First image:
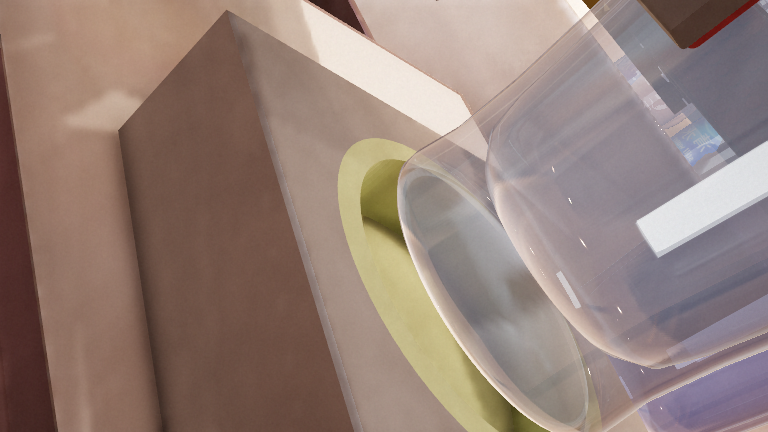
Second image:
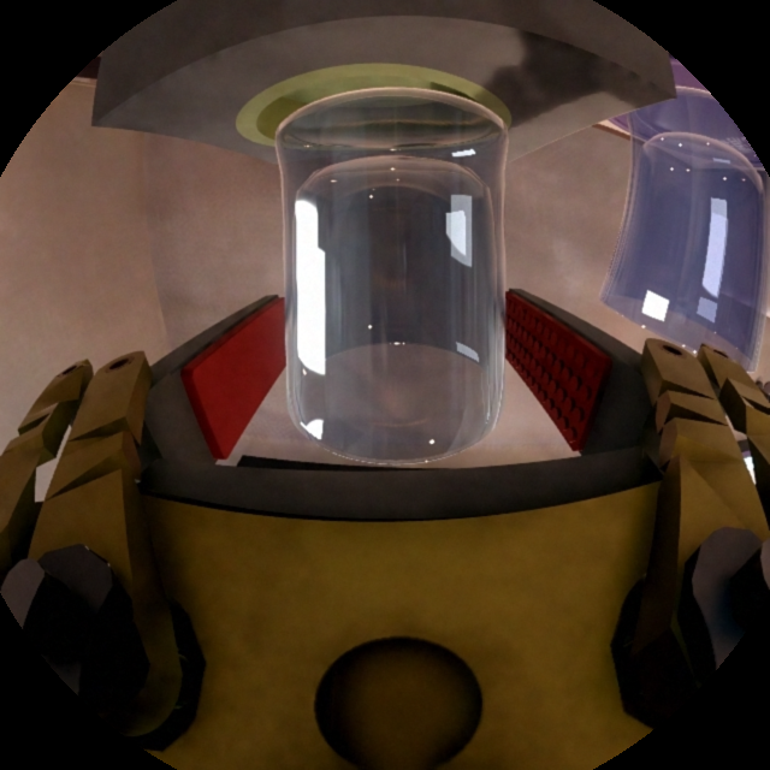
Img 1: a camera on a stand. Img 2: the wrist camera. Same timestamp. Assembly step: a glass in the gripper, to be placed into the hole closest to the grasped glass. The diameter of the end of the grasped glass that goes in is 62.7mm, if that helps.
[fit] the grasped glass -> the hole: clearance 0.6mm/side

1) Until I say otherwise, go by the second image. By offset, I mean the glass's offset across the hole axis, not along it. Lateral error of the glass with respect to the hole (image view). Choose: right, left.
Right
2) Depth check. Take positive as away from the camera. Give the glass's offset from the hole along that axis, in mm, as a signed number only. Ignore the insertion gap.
-0.9
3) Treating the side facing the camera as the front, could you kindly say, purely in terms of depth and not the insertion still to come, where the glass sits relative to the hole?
In front of it
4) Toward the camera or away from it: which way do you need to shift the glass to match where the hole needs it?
Away
